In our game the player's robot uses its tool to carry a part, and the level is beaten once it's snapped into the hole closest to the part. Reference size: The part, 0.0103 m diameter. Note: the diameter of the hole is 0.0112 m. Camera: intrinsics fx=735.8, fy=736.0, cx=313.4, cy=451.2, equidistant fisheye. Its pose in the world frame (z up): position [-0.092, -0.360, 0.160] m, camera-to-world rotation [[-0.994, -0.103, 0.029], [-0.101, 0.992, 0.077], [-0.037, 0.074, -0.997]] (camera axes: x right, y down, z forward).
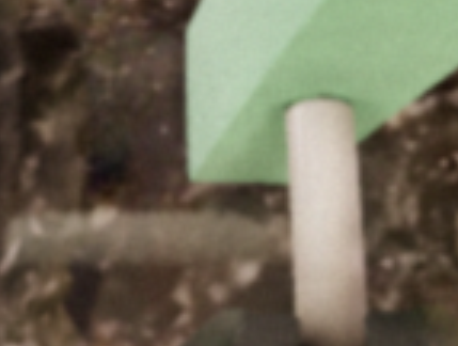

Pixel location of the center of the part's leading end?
(319, 108)
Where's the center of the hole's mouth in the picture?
(318, 107)
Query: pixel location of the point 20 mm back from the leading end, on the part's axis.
(327, 232)
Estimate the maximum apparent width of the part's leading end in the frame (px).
68
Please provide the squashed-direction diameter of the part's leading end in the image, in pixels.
25
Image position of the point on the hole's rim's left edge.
(284, 110)
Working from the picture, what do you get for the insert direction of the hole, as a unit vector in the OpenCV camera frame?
[-0.05, -1.00, -0.07]
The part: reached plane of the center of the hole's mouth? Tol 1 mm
no
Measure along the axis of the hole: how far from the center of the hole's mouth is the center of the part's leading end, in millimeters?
3.2 mm
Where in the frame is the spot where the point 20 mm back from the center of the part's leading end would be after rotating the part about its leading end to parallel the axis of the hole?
(327, 232)
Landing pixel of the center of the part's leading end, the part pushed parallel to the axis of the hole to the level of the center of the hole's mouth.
(318, 89)
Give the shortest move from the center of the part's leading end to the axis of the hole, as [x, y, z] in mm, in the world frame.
[0.2, 0.0, -7.5]
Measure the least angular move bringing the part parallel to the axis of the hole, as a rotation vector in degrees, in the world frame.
[0, 0, 0]
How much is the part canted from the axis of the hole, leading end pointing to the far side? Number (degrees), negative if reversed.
0
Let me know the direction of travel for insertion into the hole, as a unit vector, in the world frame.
[0.15, -0.99, 0.00]
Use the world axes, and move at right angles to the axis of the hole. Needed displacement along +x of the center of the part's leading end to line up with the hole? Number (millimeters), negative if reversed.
0.2
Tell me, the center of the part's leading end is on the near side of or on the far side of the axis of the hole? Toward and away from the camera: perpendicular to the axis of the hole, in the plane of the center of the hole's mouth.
near side
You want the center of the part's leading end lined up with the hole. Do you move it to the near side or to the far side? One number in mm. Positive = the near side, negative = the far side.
-7.5
